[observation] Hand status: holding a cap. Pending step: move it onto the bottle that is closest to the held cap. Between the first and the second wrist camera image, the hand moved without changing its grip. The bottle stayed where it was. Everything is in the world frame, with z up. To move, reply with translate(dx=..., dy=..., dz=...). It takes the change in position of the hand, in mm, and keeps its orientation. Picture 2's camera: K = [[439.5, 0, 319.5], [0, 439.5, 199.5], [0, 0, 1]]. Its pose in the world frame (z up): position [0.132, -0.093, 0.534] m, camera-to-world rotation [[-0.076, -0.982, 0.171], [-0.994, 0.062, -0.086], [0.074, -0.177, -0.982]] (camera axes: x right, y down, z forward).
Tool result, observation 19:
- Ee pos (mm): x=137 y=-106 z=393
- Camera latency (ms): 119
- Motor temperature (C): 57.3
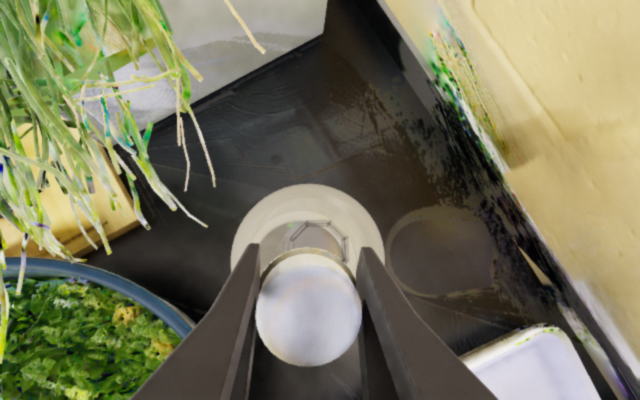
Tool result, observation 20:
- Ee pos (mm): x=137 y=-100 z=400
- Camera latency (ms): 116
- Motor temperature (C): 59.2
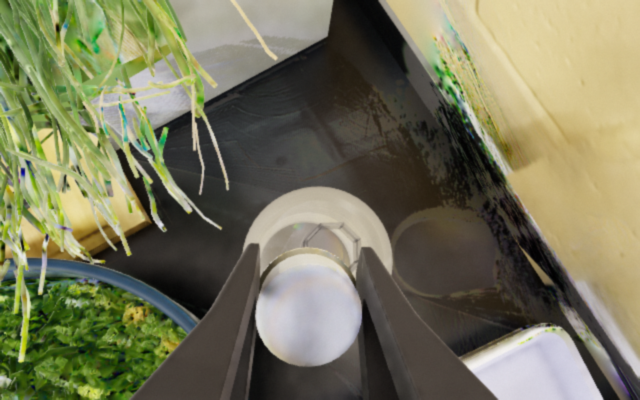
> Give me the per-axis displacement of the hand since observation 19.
x=0 y=6 z=7
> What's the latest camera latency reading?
116 ms
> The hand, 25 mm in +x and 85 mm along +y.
translate(dx=25, dy=85, dz=0)
